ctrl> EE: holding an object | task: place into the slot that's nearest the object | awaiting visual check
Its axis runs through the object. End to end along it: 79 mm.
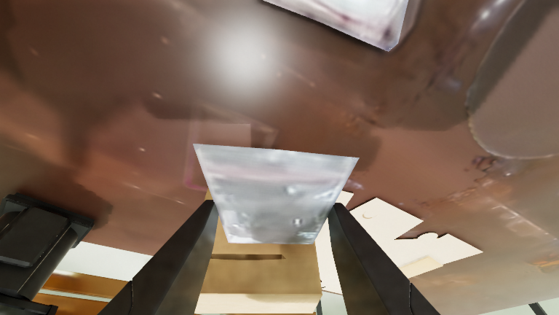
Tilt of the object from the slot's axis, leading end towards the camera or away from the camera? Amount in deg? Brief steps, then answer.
If it were straight, the object would be seen about 26° from end-on
It's seen about 19° from end-on
Its rear end leans 26 - 19 = 7° towards the camera, so its leading end points away from the camera
Final answer: 7 degrees away
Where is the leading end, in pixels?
(270, 243)
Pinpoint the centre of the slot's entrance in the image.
(245, 257)
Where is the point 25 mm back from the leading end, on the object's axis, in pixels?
(271, 224)
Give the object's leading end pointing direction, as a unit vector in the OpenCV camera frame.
[-0.04, 0.66, 0.75]
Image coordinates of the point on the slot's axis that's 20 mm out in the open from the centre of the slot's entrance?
(242, 241)
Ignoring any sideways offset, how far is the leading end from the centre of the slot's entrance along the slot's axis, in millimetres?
16.7 mm
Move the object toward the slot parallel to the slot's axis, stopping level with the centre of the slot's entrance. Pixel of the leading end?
(270, 256)
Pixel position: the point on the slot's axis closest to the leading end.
(243, 244)
